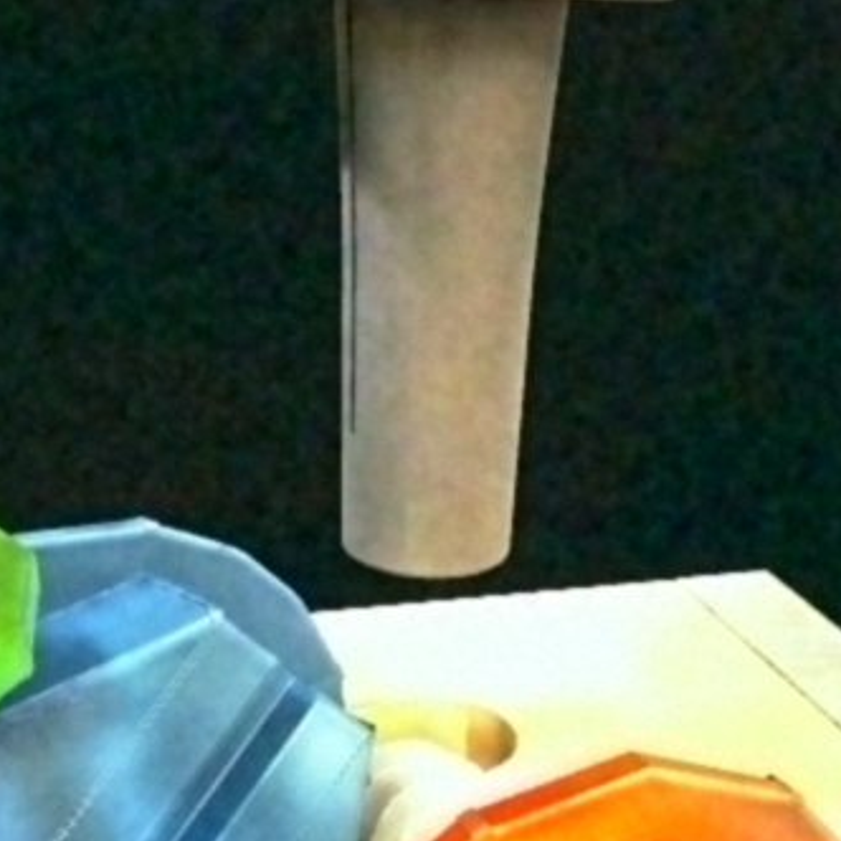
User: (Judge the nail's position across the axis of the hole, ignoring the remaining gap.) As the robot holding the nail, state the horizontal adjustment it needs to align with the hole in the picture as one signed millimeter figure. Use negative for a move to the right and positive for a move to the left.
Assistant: -1 mm

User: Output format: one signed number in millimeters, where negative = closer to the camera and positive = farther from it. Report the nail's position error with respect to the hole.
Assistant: -2

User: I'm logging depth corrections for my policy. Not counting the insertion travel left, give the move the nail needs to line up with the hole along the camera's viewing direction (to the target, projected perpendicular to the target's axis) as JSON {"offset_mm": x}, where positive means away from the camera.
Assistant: {"offset_mm": 2}
